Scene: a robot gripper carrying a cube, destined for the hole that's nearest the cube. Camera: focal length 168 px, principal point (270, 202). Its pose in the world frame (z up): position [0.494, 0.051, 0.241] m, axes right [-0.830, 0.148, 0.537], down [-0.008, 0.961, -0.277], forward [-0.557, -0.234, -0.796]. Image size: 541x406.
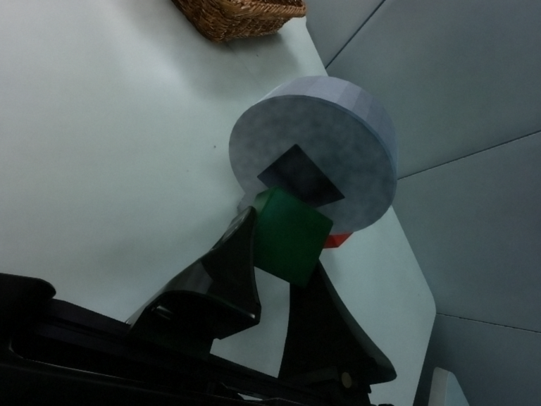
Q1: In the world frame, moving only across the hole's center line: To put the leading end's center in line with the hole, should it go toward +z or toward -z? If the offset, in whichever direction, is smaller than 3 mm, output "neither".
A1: +z
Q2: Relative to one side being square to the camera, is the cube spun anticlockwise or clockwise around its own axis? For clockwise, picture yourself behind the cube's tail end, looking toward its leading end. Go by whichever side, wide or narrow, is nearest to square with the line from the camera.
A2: Clockwise
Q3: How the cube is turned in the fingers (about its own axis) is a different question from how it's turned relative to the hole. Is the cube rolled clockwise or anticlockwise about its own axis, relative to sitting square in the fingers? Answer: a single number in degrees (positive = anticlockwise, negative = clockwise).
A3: 7
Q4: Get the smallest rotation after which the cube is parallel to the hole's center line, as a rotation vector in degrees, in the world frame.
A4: [14, -13, -11]
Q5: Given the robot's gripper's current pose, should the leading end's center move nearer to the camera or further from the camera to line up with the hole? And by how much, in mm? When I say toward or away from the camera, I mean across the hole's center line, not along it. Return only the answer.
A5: Nearer, 9 mm
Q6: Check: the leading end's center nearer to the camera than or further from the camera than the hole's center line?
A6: Further
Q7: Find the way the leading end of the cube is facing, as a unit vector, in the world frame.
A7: [-0.48, -0.81, 0.33]
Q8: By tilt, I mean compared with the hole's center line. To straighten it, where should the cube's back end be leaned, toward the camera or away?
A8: It should be leaned toward the camera.
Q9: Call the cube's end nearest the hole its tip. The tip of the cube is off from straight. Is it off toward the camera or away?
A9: toward
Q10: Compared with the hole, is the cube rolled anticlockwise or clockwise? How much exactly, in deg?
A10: Anticlockwise, 5 degrees
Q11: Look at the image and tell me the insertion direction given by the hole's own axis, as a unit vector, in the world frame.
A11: [-0.67, -0.74, 0.00]
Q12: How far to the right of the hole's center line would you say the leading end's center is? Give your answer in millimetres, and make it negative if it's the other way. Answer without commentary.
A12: 4
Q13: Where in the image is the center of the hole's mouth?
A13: (296, 186)
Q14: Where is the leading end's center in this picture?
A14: (291, 205)
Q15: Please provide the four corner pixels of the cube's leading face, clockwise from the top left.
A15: (257, 193), (276, 184), (335, 221), (300, 219)
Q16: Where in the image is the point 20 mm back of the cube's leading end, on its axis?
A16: (280, 228)
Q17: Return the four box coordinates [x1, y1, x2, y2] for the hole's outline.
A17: [256, 143, 345, 214]
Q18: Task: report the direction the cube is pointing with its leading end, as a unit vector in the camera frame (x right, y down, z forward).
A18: [0.46, -0.87, 0.20]
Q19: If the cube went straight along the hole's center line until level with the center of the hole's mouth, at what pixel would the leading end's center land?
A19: (296, 194)
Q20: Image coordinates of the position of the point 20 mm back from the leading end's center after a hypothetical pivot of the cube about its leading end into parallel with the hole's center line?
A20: (280, 225)
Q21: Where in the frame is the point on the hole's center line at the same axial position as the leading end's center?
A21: (290, 197)
